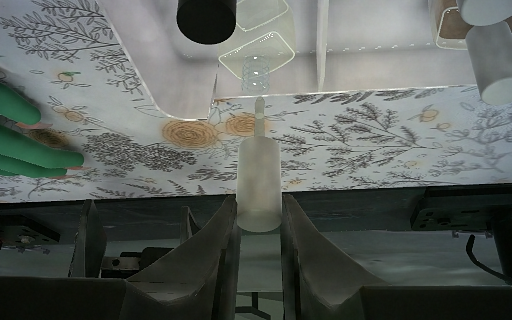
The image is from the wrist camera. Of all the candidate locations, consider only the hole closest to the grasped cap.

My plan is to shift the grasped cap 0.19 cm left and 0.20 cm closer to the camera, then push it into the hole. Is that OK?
No. Tilt the grasped cap's rear end 9.4° farther from the camera, pivoting on its leading end. Then make that move, and slide it straight in.
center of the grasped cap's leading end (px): (259, 98)
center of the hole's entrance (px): (255, 89)
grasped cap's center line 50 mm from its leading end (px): (258, 202)
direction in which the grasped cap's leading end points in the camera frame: [0.01, -0.79, 0.61]
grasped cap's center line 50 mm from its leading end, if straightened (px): (257, 213)
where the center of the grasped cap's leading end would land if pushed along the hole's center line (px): (259, 92)
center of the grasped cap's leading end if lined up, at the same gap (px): (255, 94)
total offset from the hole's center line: 0.28 cm
